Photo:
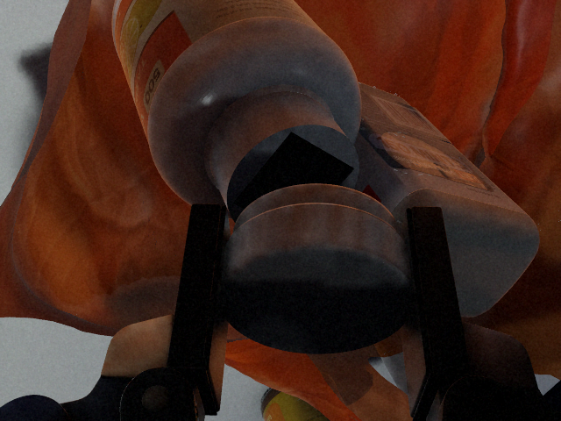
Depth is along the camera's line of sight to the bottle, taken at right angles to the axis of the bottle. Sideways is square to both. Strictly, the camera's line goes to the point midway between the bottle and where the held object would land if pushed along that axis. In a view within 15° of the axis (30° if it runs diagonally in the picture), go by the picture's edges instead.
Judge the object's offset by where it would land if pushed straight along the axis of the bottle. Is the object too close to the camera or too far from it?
Too far
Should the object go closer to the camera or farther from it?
Closer
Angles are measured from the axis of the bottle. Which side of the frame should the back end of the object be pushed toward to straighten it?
Right
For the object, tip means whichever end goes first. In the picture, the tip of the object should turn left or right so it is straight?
left
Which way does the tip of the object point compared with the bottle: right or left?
Right
